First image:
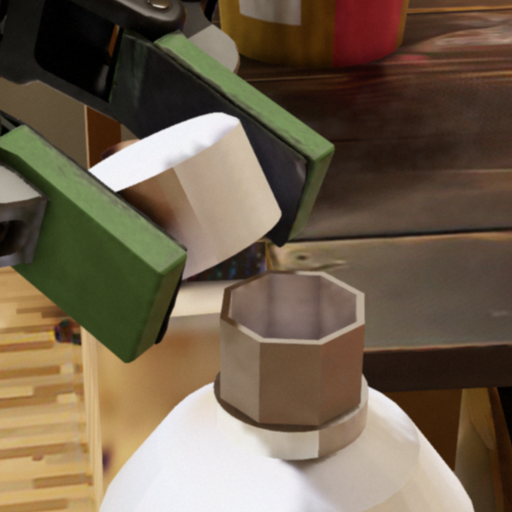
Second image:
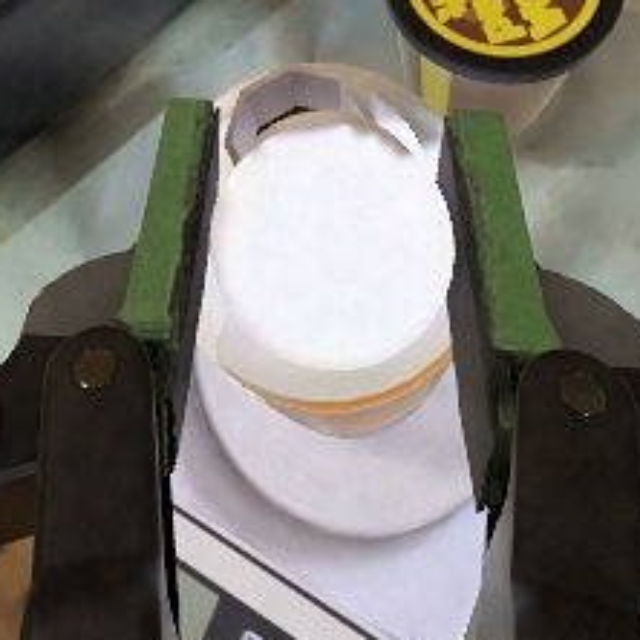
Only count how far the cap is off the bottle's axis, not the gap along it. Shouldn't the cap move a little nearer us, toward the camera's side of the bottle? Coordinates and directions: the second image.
No

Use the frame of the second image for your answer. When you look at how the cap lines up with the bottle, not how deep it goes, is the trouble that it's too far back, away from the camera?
No

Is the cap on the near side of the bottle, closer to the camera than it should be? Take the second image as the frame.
Yes

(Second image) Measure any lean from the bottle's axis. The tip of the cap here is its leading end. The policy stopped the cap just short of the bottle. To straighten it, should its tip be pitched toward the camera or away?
Its tip should be pitched toward the camera.

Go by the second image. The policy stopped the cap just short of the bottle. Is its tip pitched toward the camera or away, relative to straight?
Its tip is pitched away from the camera.

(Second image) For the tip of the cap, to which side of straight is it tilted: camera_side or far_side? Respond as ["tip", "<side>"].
["tip", "far_side"]

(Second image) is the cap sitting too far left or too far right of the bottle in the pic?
too far right
